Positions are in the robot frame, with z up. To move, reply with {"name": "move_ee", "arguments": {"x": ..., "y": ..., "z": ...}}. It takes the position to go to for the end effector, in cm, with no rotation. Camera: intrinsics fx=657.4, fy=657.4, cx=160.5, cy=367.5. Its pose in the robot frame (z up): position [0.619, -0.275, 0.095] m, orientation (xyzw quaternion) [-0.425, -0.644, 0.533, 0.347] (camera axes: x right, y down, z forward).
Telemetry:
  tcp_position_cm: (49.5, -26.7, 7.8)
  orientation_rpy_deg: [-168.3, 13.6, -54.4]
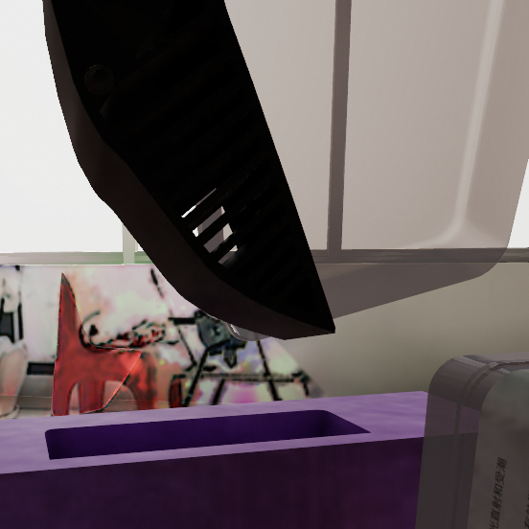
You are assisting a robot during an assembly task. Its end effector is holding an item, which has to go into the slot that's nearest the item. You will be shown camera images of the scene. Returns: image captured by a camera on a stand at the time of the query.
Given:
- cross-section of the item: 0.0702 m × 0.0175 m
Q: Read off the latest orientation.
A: [-168.3, 13.6, -54.4]

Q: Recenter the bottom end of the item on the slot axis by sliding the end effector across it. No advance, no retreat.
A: {"name": "move_ee", "arguments": {"x": 51.5, "y": -29.7, "z": 7.8}}
